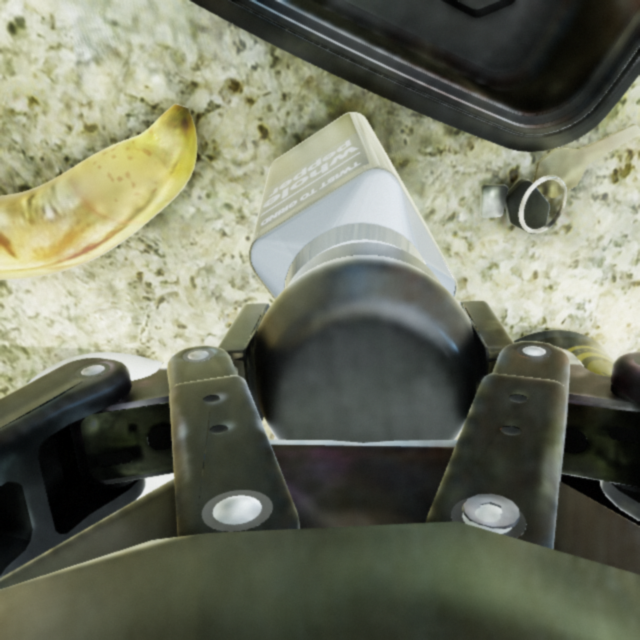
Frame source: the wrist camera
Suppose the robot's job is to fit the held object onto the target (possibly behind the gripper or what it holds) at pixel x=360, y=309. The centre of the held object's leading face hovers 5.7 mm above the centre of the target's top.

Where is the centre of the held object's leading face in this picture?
(364, 324)
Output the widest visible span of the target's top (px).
149
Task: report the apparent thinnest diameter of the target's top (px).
132
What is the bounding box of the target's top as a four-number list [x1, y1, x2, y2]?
[286, 239, 434, 373]
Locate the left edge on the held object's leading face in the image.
(280, 337)
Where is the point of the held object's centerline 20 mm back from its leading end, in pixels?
(364, 356)
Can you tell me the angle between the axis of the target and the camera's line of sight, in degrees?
27
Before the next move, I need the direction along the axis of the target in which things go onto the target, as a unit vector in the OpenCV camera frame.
[-0.02, -0.46, 0.89]
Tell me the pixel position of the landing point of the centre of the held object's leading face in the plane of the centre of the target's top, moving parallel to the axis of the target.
(362, 315)
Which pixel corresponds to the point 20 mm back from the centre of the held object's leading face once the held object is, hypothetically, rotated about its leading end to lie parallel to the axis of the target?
(370, 362)
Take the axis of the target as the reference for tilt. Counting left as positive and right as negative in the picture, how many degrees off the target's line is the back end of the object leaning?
4°
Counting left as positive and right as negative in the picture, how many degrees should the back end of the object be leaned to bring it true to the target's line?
-4°
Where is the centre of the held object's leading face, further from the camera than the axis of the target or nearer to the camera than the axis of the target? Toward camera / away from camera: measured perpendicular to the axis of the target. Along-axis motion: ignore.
further
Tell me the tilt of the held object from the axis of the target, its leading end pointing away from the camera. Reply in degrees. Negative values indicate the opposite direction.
6
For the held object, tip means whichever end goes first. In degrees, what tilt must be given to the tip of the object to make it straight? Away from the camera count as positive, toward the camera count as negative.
-6°
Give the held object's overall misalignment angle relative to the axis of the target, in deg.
7
